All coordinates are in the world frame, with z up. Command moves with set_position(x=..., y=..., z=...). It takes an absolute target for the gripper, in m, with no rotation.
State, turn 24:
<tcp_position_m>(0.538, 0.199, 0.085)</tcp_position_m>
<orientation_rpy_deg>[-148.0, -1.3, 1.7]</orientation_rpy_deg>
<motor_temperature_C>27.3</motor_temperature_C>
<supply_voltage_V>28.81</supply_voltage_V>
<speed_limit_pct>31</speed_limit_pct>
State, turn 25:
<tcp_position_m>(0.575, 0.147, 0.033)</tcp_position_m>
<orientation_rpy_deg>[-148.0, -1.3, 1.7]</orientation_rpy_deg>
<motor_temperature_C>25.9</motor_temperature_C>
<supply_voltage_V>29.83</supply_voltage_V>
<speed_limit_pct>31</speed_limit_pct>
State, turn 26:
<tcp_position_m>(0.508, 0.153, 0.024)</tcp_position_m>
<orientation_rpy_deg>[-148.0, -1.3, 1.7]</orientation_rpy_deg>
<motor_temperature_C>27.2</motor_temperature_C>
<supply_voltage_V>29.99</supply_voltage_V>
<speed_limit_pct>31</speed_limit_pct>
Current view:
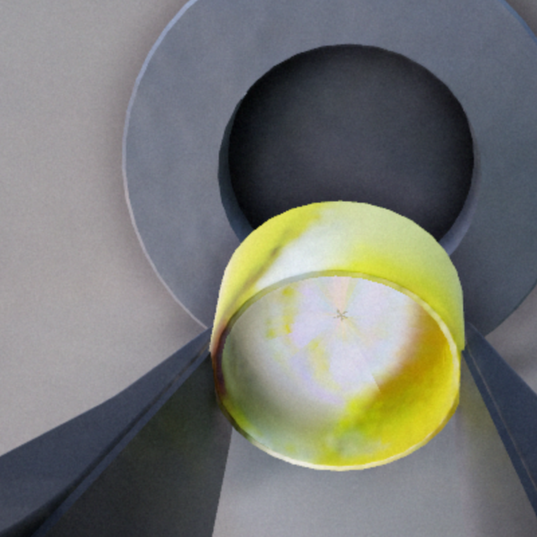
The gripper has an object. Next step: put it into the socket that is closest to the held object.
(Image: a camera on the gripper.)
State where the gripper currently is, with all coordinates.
(0.508, 0.153, 0.024)
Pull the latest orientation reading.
[-148.0, -1.3, 1.7]
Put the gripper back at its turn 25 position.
set_position(x=0.575, y=0.147, z=0.033)
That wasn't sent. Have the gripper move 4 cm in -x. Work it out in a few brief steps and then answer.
Now at (0.508, 0.153, 0.024)
Move by (-0.040, 0.000, 0.000)
x: 0.508 - 0.040 = 0.468
y: 0.153 + 0.000 = 0.153
z: 0.024 + 0.000 = 0.024
So: set_position(x=0.468, y=0.153, z=0.024)
